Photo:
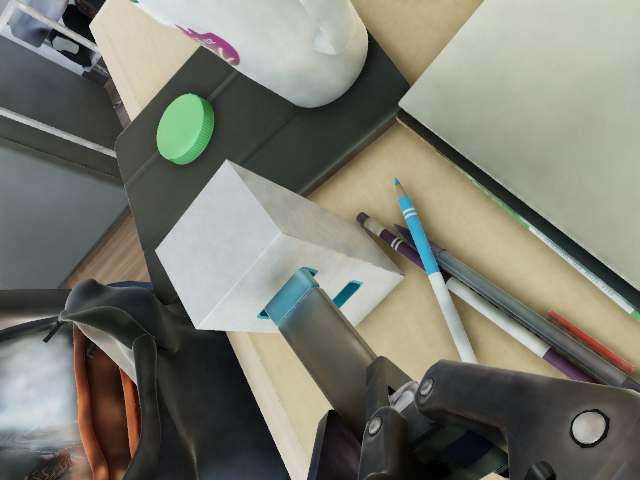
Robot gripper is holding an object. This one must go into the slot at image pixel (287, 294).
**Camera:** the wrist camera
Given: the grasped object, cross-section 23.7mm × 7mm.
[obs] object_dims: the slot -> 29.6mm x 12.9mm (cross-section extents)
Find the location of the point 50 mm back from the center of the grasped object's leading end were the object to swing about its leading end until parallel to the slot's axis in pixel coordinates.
(356, 390)

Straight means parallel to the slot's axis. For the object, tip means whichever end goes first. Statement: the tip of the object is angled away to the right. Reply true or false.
false

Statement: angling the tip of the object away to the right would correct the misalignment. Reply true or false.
true

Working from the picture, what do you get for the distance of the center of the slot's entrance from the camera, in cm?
20.4 cm

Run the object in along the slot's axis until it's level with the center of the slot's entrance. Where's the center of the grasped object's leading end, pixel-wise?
(277, 277)

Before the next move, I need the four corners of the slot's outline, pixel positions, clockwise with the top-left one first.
(300, 268), (316, 273), (275, 317), (258, 315)

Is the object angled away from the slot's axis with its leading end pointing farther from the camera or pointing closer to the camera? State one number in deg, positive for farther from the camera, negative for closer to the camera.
0

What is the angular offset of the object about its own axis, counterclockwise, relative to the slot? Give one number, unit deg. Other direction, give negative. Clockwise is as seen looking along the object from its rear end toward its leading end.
-1

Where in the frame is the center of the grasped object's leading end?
(284, 288)

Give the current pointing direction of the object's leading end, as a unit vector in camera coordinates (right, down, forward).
[-0.57, -0.65, 0.50]

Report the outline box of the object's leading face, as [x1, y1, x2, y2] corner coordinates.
[261, 266, 307, 309]

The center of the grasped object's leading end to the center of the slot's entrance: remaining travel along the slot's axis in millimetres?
6.1 mm

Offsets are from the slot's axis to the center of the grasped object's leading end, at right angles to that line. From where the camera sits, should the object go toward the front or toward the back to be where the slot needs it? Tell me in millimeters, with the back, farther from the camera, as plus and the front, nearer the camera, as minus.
+17.1 mm

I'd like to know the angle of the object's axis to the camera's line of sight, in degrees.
62°

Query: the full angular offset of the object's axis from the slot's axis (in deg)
2°
